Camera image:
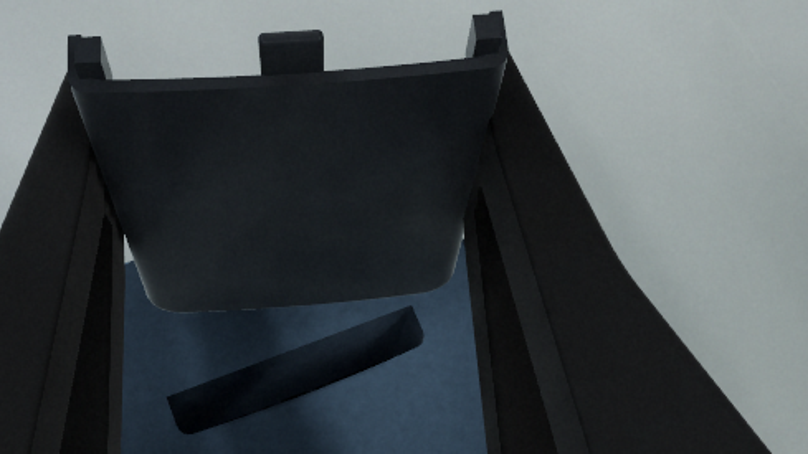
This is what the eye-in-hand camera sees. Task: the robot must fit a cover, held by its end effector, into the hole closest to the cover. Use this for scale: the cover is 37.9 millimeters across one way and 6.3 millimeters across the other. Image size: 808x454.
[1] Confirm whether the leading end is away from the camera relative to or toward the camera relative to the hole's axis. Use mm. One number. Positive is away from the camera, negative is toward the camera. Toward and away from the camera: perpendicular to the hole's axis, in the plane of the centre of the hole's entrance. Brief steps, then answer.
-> Leading end at (302, 286), hole at (300, 371)
Gap along the axis ≈ 29.2 mm
Pushed straight in, it lands at (294, 352)
Its miss has a component of 17.6 px away from the camera
Scale that way ≈ 6.62 px/mm
Offset = 17.6 / 6.62 = 2.7 mm
Answer: 2.7
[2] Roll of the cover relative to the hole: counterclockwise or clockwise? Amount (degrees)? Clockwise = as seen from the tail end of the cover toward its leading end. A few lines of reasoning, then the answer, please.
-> Across its leading end, its midline runs from (160, 297) to (440, 275)
Matched to the hole, that would run from (168, 337) to (429, 237)
So it's rolled about 17° clockwise
Answer: clockwise, 17 deg
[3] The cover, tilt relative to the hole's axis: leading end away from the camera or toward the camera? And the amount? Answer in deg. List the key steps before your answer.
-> If it were straight, the cover would be seen about 20° from end-on
It's seen about 20° from end-on
Its tail end leans 20 - 20 = 0°
Answer: 0 deg
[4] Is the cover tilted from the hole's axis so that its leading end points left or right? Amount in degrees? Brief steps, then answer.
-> Leading end at (302, 286)
50 mm back along its center line: (292, 95)
If it were straight, that would be at (323, 102)
The difference has a component of 31.4 px left
At about 10.95 px/mm, that's 31.4 / 10.95 = 2.9 mm
Its tail end leans asin(2.9 / 50) = 3° that way, so its leading end points right
Answer: right, 3 deg
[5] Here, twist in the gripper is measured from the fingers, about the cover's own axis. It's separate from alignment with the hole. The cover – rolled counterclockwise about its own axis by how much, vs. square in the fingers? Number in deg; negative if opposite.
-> 1
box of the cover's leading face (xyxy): [160, 254, 441, 316]
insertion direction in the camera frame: [-0.12, 0.43, 0.90]
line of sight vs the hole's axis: 16 deg
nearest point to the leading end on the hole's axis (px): (309, 307)
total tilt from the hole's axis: 3 deg
